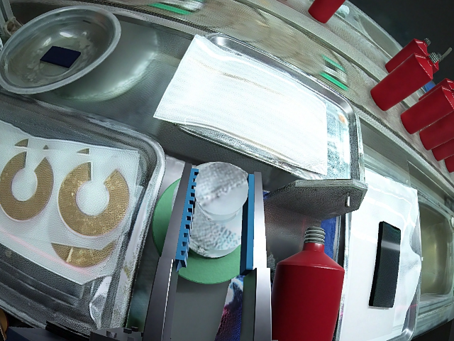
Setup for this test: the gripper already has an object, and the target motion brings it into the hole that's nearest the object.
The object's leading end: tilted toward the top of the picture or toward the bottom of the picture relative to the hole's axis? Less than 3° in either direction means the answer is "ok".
down
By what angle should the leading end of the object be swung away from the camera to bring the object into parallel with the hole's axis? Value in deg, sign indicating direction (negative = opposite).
-11.3
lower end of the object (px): [213, 225]
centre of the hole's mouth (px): [210, 226]
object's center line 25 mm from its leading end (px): [214, 220]
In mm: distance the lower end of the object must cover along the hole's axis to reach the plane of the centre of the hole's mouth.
Hard to tell at this size: roughly 0 to 19 mm. A closer look would settle it.
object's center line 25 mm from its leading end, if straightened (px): [221, 221]
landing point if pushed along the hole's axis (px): [210, 226]
